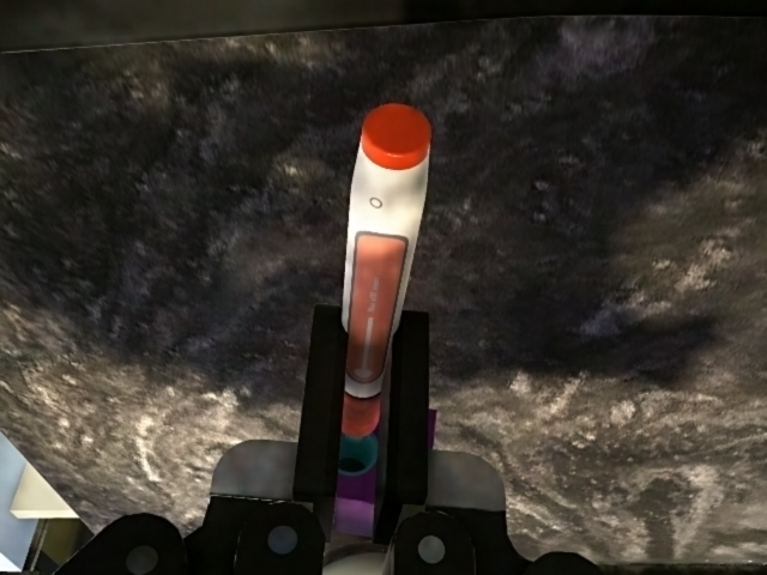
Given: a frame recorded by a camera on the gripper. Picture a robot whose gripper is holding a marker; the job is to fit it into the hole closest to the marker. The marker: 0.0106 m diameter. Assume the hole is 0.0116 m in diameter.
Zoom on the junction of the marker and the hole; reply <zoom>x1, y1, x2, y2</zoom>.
<zoom>300, 350, 490, 540</zoom>
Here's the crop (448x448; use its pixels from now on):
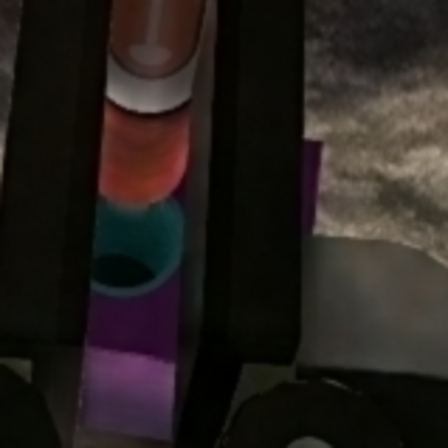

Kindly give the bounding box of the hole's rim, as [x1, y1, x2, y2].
[67, 180, 178, 288]

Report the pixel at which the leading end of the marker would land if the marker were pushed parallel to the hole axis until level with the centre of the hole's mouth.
[127, 215]

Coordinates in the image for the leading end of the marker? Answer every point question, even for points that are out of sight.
[134, 156]

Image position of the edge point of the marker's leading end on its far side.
[140, 107]

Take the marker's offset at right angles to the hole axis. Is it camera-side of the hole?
No.

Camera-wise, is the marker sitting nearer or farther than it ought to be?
farther

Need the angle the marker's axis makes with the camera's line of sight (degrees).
20°

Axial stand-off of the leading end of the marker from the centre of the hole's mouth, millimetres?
18.2 mm

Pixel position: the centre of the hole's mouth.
[122, 233]

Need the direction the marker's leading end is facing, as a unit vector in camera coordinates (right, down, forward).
[-0.08, 0.49, 0.87]

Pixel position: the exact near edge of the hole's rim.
[116, 287]

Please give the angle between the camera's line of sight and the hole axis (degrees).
17°
